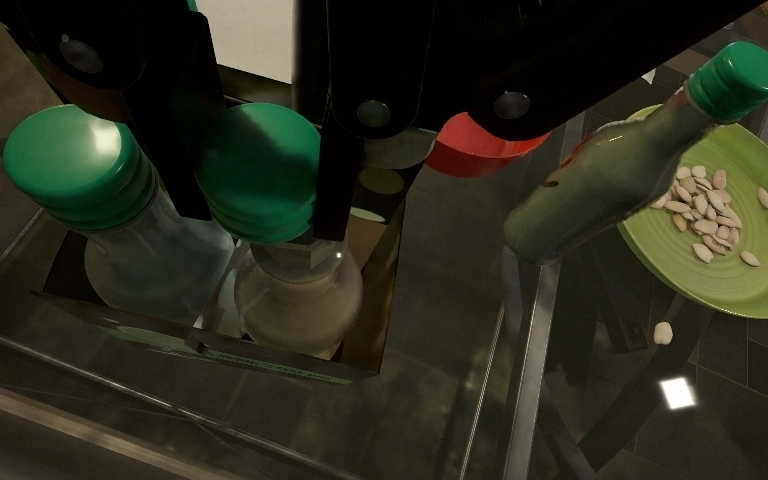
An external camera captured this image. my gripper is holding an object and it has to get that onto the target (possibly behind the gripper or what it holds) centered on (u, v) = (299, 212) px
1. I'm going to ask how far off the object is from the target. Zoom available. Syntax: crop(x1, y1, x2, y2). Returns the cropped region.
crop(120, 80, 390, 350)
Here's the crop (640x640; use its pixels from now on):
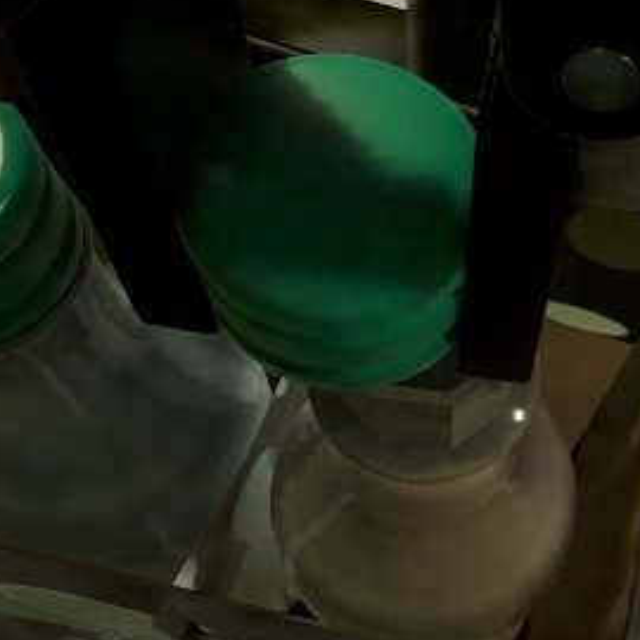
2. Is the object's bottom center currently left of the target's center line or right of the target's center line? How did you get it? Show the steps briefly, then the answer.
Bottom at [351, 268], target at [426, 313]
Gap along the axis ≈ 3.8 mm
Pushed straight on, it lands at [354, 286]
Its miss has a component of 69.8 px left
Scale that way ≈ 10.32 px/mm
Offset = 69.8 / 10.32 = 6.8 mm
Answer: Left
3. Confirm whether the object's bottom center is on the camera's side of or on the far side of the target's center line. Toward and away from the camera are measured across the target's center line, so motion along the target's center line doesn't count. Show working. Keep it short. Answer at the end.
Bottom at [351, 268], target at [426, 313]
Gap along the axis ≈ 3.8 mm
Pushed straight on, it lands at [354, 286]
Its miss has a component of 30.4 px away from the camera
Scale that way ≈ 9.01 px/mm
Offset = 30.4 / 9.01 = 3.4 mm
Answer: Far side
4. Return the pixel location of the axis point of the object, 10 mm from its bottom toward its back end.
[342, 214]
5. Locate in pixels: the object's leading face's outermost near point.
[359, 392]
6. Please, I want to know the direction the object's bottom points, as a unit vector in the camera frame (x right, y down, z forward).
[-0.18, 0.37, 0.91]
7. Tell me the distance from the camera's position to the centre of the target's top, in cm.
10.0 cm
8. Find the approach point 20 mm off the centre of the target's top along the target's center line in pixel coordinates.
[425, 204]
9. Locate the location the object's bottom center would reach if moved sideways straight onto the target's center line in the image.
[426, 295]
